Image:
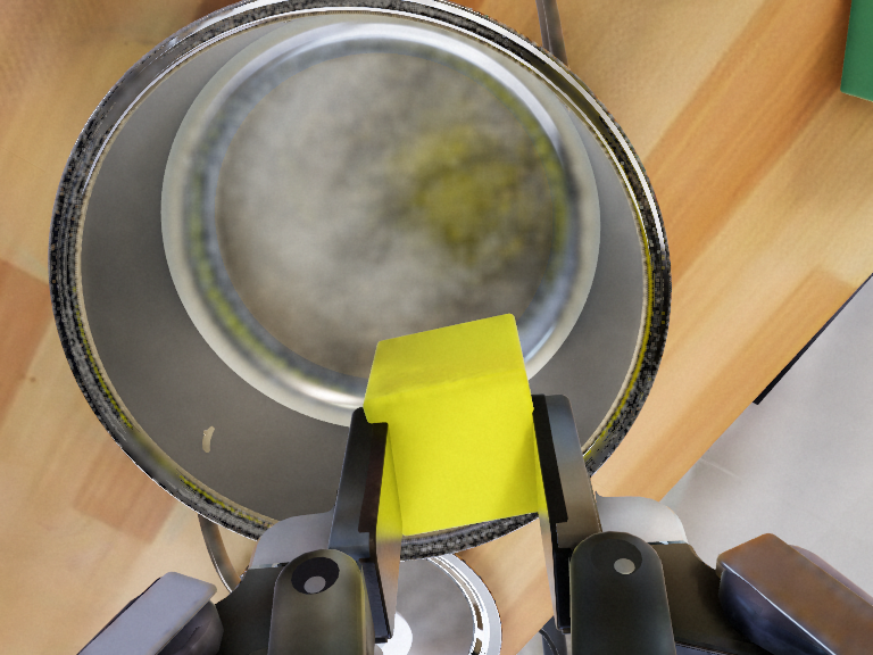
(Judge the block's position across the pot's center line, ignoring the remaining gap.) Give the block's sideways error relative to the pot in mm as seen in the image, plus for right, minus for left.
+22 mm

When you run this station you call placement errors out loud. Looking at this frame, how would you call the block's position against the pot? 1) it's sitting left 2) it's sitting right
2

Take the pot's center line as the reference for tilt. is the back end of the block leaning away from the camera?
no

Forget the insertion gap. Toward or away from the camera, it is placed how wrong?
Too far away from the camera

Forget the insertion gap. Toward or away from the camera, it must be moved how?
Toward the camera

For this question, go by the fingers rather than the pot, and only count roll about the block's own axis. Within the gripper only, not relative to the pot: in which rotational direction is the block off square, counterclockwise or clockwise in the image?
Counterclockwise
